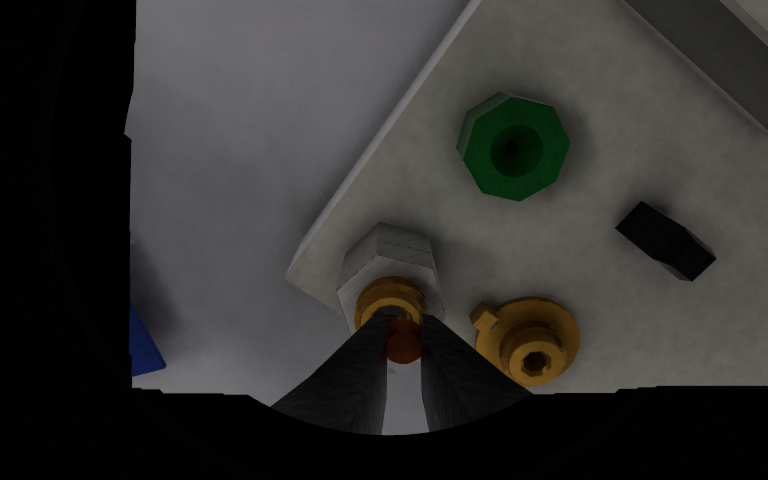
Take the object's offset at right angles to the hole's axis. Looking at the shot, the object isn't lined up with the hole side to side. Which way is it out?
Right

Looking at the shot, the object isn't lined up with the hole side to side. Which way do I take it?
Left

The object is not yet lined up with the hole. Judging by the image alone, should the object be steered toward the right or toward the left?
Toward the left

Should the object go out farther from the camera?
Yes

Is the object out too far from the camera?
No
